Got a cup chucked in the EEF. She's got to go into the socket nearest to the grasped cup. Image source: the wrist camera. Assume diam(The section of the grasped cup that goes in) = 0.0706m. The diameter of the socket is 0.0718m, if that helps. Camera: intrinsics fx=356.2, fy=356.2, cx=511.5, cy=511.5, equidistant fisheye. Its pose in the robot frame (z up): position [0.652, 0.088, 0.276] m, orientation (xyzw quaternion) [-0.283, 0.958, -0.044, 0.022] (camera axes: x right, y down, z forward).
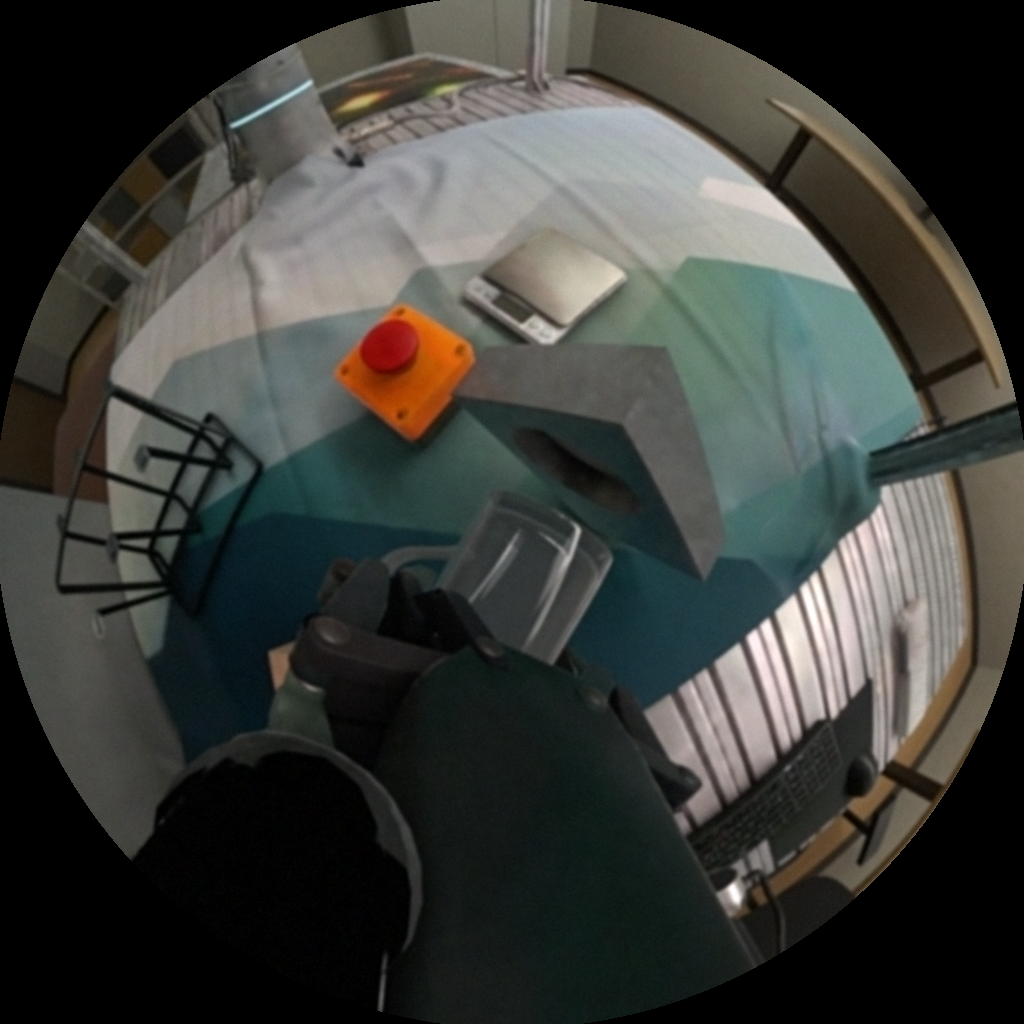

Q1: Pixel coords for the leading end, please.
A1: (550, 527)
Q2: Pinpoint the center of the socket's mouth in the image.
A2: (575, 473)
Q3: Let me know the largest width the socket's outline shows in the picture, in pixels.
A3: 153 px
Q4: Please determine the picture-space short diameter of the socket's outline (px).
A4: 40 px
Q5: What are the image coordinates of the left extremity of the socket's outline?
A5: (511, 434)
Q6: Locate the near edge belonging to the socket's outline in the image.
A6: (587, 452)
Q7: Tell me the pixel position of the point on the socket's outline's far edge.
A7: (567, 487)
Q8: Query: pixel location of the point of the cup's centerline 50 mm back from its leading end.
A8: (499, 614)
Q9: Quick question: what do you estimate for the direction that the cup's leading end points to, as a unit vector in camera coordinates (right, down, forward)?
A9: [0.50, -0.84, 0.21]
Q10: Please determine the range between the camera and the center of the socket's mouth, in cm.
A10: 16.9 cm
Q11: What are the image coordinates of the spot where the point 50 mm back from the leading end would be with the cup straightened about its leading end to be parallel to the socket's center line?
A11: (496, 610)
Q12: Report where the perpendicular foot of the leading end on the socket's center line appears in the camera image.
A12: (545, 520)
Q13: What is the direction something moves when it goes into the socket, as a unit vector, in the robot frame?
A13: [0.00, -1.00, 0.00]
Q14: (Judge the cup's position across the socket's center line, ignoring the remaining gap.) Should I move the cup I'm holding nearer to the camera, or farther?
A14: I should move it nearer.
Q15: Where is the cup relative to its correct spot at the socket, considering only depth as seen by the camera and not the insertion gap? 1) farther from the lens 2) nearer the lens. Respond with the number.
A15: 1
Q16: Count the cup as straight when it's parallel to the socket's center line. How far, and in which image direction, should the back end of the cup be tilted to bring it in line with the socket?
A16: 3° to the left
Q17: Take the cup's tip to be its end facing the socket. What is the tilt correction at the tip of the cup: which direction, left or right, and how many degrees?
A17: Right, 3°
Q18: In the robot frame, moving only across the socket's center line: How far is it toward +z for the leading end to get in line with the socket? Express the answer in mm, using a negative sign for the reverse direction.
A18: +15.3
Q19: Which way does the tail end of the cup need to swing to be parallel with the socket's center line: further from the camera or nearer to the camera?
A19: Further
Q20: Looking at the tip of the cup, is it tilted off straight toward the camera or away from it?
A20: Away
